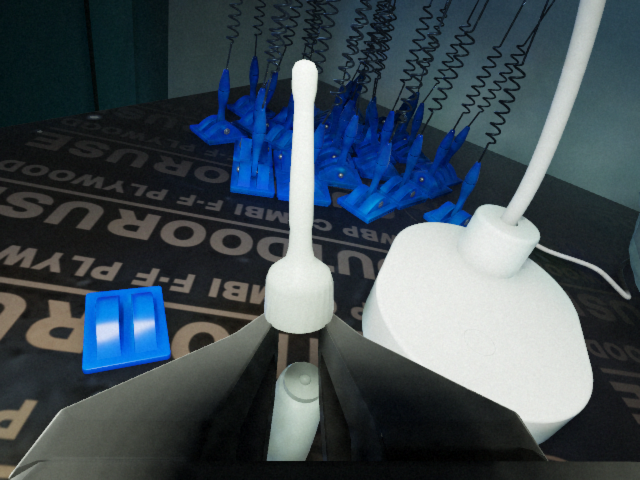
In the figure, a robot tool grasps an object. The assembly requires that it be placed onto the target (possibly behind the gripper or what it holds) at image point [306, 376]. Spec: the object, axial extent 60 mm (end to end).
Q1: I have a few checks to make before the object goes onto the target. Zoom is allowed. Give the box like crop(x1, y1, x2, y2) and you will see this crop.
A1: crop(190, 190, 420, 420)
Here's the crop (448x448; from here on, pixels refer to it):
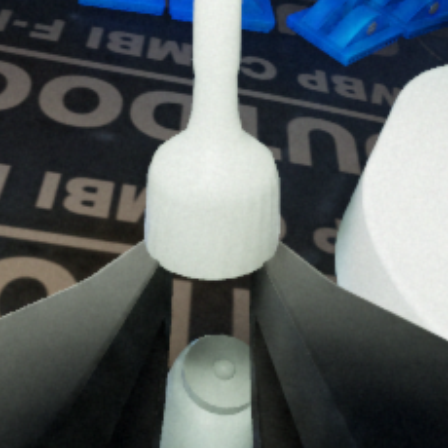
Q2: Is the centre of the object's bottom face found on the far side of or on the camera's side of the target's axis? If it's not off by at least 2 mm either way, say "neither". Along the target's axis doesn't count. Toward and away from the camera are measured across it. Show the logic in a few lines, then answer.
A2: Leading end at [211, 238], target at [226, 363]
Gap along the axis ≈ 31.7 mm
Pushed straight on, it lands at [171, 372]
Its miss has a component of 26.1 px towards the camera
Scale that way ≈ 5.39 px/mm
Offset = 26.1 / 5.39 = 4.8 mm
Answer: Camera's side
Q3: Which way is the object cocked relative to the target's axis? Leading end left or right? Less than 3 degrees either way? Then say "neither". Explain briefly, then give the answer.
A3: Leading end at [211, 238]
30 mm back along its center line: [217, 28]
If it were straight, that would be at [266, 59]
The difference has a component of 60.1 px left
At about 8.6 px/mm, that's 60.1 / 8.6 = 7.0 mm
Its upper end leans asin(7.0 / 30) = 13° that way, so its leading end points right
Answer: Right
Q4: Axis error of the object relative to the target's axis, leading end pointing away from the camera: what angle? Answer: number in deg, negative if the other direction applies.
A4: -10
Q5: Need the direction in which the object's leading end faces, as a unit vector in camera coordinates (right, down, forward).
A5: [-0.04, 0.91, 0.41]
